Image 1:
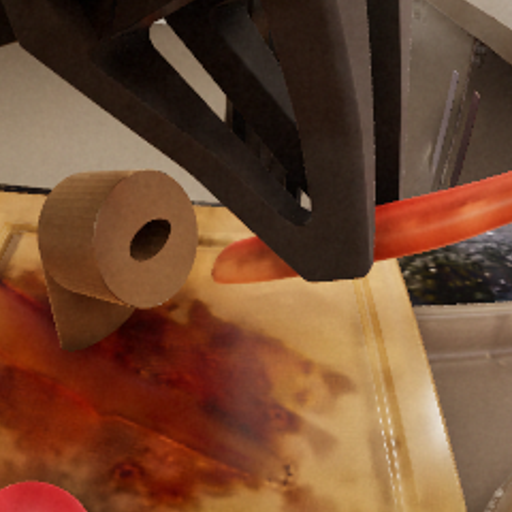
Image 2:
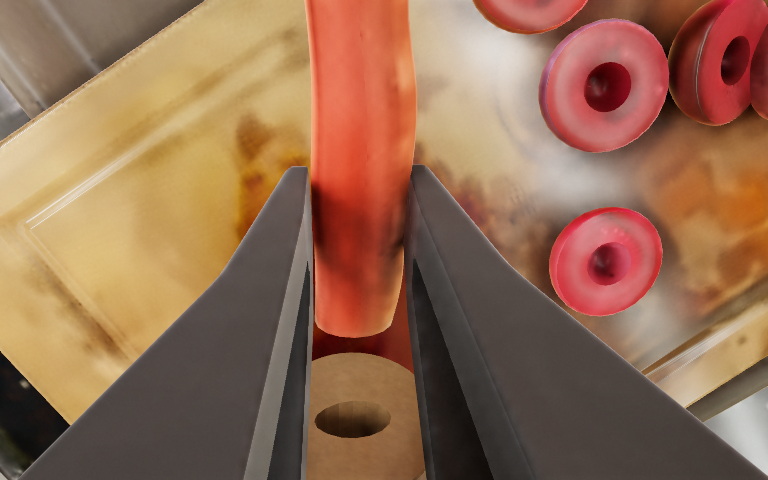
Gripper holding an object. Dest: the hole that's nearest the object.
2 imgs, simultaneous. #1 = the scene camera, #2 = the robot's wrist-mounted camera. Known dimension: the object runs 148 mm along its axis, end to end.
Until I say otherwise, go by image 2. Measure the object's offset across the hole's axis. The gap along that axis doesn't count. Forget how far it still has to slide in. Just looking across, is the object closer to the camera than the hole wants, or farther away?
farther away

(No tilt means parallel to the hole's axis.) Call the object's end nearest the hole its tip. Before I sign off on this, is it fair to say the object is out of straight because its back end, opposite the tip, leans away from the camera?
No

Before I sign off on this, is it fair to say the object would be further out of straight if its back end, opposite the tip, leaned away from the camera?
No

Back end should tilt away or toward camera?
away
